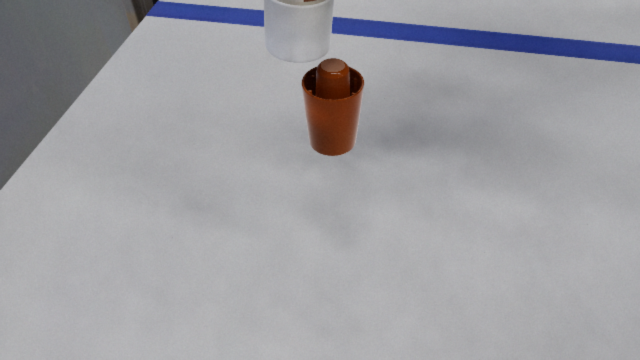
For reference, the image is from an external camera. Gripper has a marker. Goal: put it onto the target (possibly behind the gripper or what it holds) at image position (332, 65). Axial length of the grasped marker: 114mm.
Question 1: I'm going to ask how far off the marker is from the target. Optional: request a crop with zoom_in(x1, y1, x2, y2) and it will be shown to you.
zoom_in(190, 0, 380, 190)
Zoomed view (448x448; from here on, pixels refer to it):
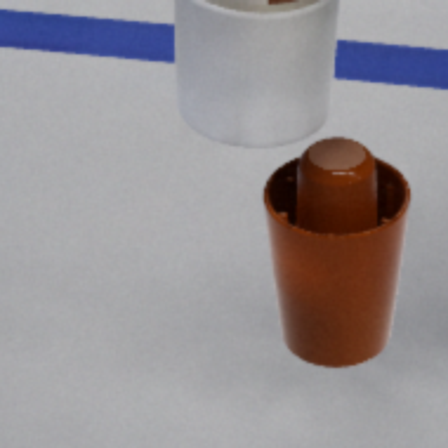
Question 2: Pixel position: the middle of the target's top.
(336, 154)
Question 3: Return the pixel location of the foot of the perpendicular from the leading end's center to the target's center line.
(337, 112)
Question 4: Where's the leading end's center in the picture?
(253, 105)
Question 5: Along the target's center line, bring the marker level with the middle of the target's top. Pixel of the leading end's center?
(255, 146)
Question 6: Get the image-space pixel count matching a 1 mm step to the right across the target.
8.4
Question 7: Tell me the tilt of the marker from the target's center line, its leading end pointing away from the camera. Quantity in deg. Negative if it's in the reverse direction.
0
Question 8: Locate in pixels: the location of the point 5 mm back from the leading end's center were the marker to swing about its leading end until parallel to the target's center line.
(251, 66)
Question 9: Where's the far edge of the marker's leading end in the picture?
(254, 64)
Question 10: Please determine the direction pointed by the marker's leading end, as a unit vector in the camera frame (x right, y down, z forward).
[-0.06, 0.68, 0.73]
